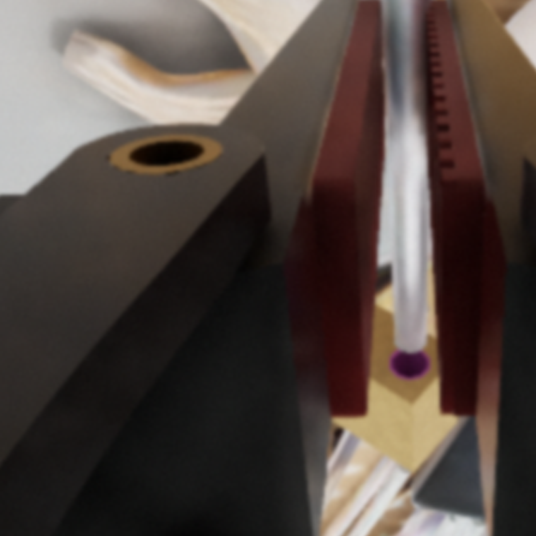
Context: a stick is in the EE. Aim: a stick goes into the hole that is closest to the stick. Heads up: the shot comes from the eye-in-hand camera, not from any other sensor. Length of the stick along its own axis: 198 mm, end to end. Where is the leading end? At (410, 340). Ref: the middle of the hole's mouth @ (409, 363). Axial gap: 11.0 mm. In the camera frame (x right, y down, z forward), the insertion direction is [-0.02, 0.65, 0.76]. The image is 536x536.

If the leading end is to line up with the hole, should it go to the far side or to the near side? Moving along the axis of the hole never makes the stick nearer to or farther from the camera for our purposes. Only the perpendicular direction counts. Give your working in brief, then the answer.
Leading end at (410, 340), hole at (409, 363)
Gap along the axis ≈ 11.0 mm
Pushed straight in, it lands at (411, 371)
Its miss has a component of 8.1 px to the near side
Scale that way ≈ 3.5 px/mm
Offset = 8.1 / 3.5 = 2.3 mm
So: far side

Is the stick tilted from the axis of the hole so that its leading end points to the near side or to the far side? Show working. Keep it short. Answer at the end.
If it were straight, the stick would be seen about 40° from end-on
It's seen about 36° from end-on
Its tail end leans 40 - 36 = 4° to the near side, so its leading end points to the far side
So: far side
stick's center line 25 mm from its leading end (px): (409, 263)
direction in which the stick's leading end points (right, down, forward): [-0.03, 0.60, 0.80]
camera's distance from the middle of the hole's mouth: 18.4 cm
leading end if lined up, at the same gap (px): (409, 332)
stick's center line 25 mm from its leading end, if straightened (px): (409, 256)
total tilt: 4 deg
